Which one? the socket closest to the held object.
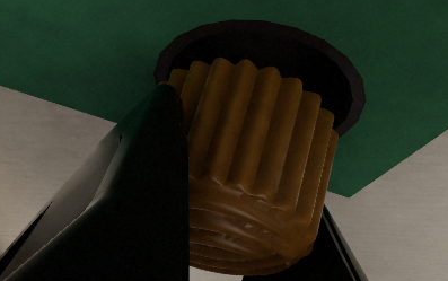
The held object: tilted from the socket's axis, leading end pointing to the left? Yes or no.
No
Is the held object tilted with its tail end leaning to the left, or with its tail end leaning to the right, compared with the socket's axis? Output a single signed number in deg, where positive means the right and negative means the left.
-4.6
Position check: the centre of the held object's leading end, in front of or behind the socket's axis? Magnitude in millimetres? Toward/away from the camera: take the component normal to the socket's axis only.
Behind, 0.5 mm
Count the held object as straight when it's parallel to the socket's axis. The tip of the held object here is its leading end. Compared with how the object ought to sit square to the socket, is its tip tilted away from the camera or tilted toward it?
Away from the camera
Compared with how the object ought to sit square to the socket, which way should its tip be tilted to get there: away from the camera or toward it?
Toward it
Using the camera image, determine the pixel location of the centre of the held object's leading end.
(244, 126)
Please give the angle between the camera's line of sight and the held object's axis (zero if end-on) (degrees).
48.3 degrees
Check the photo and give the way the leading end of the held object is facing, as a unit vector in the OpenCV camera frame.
[0.19, -0.75, 0.64]
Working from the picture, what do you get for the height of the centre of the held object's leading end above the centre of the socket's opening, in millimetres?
5.9 mm
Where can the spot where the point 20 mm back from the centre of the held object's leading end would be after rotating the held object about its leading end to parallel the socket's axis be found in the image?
(223, 243)
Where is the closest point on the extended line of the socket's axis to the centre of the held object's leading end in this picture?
(253, 126)
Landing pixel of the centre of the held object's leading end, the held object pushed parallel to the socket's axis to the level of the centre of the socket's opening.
(249, 98)
